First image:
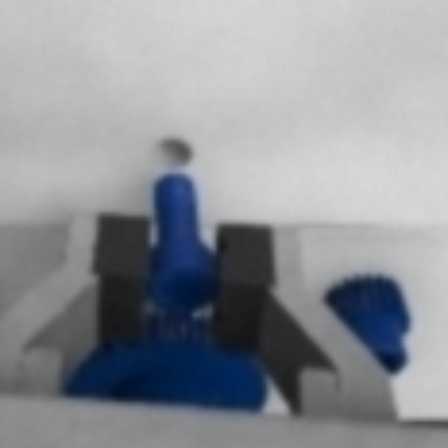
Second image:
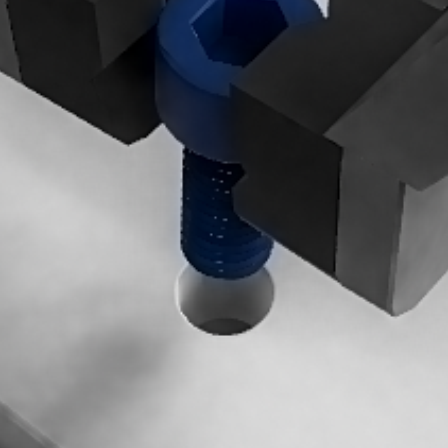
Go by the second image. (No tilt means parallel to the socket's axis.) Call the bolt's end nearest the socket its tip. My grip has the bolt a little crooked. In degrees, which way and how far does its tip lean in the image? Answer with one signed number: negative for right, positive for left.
2°

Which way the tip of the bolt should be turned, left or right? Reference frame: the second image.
It should be turned to the right.

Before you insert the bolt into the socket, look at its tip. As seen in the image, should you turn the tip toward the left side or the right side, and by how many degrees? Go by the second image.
The right side, 2 degrees

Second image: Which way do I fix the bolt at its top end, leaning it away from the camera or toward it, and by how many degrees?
Toward the camera, 4°
